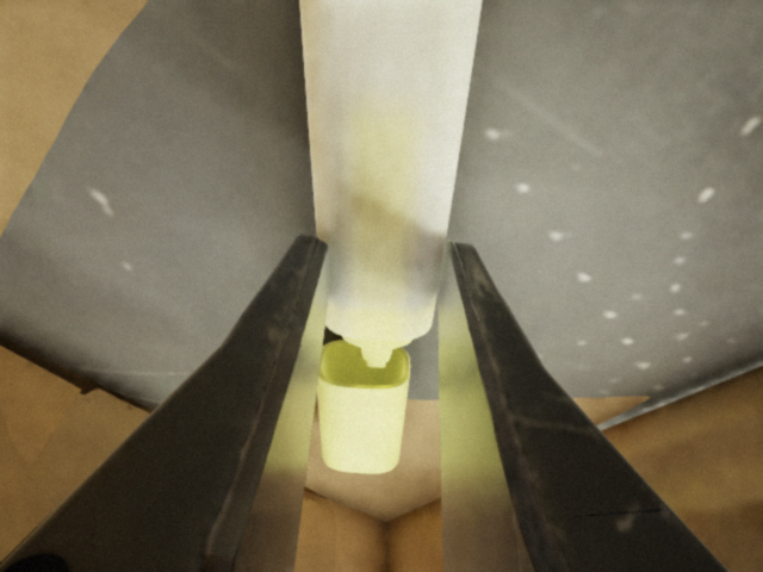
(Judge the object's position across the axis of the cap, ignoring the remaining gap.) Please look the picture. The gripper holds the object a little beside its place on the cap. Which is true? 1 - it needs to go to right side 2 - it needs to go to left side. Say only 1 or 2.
2

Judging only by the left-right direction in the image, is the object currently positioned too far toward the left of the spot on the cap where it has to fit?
No

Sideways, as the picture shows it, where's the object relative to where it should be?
Too far right

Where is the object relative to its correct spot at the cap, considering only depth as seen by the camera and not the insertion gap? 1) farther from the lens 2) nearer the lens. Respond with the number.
2

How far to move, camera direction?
2.4 mm away from the camera.

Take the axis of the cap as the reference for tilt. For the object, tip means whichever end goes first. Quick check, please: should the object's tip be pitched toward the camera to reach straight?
Yes

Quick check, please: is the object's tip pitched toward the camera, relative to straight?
No
